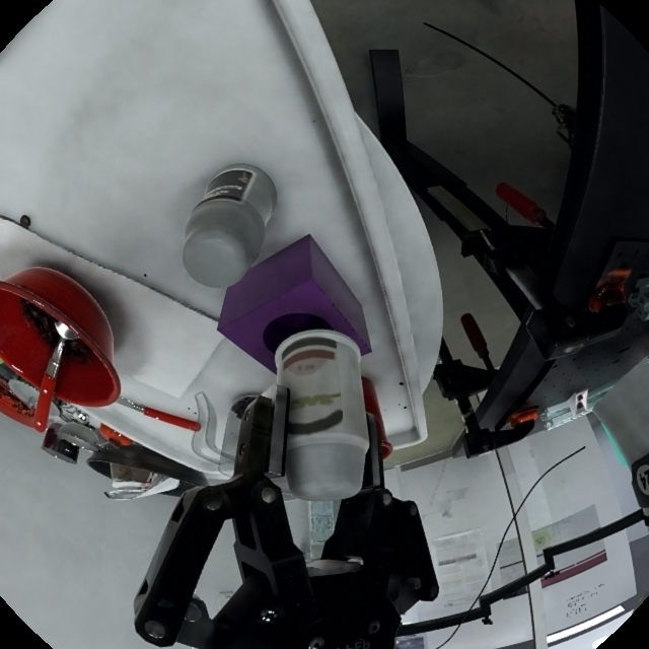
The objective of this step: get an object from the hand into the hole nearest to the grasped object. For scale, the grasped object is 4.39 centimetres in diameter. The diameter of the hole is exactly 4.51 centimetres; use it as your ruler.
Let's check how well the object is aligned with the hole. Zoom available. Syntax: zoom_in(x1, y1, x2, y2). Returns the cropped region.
zoom_in(140, 180, 520, 560)
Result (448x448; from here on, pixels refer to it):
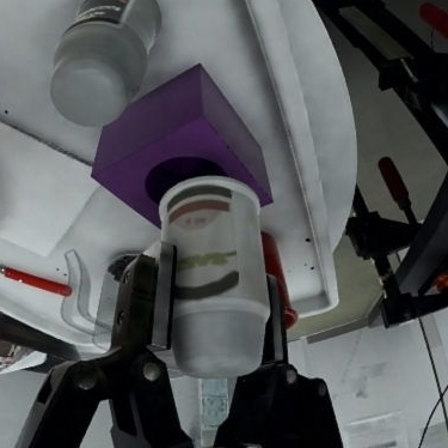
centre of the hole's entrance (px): [187, 186]
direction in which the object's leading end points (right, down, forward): [-0.06, -0.72, 0.69]
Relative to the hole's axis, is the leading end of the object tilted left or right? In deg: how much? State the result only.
right, 1°
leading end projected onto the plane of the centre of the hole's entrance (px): [206, 162]
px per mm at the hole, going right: 1.9
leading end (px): [209, 208]
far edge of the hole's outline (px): [189, 211]
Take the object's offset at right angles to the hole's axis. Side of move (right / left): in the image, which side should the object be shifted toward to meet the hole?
Left
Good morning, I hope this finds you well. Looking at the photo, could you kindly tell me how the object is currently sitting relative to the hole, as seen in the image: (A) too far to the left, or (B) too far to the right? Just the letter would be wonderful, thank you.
B
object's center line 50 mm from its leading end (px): [216, 317]
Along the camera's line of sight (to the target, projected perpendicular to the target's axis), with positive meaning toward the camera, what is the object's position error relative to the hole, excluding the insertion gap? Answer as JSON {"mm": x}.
{"mm": 17.6}
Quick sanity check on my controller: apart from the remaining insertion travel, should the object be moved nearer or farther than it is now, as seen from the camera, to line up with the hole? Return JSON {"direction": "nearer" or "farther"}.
{"direction": "farther"}
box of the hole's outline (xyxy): [144, 156, 229, 211]
